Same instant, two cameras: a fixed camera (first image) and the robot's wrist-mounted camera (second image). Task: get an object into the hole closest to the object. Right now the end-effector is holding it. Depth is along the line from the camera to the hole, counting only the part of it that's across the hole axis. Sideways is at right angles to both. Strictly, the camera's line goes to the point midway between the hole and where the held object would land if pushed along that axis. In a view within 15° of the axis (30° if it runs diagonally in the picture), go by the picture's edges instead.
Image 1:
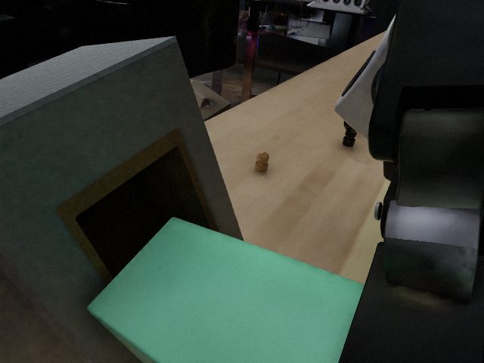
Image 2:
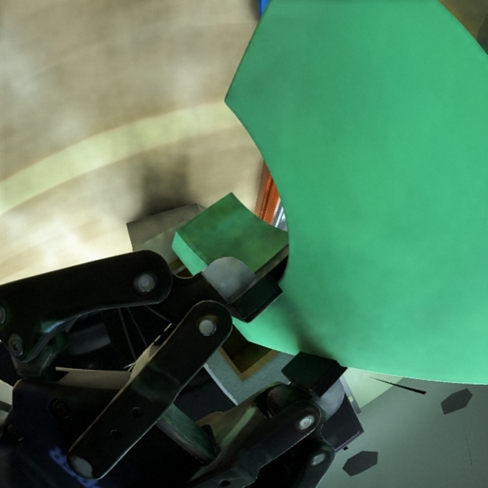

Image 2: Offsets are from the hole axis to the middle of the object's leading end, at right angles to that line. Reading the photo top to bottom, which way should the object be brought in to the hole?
Toward the bottom

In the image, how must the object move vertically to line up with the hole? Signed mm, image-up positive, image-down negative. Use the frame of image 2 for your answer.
-19 mm

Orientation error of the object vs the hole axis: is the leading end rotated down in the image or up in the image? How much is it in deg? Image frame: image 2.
0 degrees

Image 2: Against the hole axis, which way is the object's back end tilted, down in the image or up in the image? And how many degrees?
0 degrees

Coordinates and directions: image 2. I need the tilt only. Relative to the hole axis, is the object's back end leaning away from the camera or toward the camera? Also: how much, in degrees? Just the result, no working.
toward, 1 degree

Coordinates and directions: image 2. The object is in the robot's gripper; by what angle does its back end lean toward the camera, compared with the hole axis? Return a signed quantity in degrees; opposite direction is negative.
1

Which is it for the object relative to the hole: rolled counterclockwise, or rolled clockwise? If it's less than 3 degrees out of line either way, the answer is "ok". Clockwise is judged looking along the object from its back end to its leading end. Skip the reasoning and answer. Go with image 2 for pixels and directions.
counterclockwise

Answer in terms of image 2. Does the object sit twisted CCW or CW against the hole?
It sits twisted 6° CCW.
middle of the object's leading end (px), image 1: [182, 321]
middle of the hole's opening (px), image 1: [176, 267]
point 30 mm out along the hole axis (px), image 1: [240, 299]
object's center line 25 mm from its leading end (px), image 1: [235, 354]
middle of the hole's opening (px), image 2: [231, 308]
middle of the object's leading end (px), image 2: [230, 277]
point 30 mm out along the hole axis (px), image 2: [249, 308]
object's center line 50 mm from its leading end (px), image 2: [264, 264]
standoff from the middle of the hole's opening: 4 mm
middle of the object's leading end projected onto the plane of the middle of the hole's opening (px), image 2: [228, 278]
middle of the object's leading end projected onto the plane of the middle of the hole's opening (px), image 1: [174, 316]
